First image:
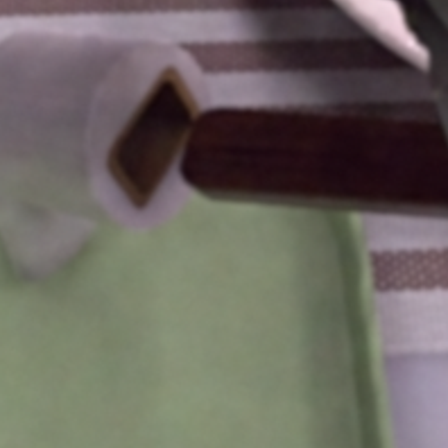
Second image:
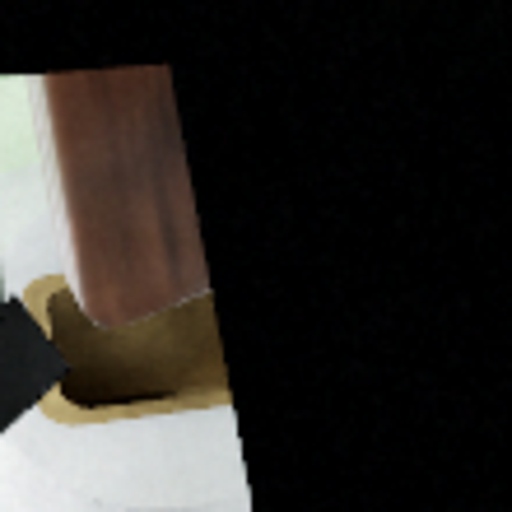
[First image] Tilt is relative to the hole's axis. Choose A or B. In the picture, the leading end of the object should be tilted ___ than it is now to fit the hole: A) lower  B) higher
B
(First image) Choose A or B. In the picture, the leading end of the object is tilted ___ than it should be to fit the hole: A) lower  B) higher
A
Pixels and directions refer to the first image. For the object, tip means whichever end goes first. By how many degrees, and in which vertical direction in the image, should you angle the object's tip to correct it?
5° up
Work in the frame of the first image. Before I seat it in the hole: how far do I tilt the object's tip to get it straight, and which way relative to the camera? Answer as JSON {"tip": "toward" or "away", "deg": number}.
{"tip": "away", "deg": 4}
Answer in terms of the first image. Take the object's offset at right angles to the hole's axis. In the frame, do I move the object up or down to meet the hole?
up
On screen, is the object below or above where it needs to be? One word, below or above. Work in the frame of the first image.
below
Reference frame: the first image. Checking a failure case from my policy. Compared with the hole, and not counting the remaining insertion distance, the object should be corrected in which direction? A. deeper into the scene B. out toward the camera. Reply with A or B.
B
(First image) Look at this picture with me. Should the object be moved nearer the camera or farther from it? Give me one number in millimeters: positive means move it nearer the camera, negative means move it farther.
+2 mm
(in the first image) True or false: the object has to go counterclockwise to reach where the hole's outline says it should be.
False.
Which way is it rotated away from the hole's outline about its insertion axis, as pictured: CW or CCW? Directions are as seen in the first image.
CCW
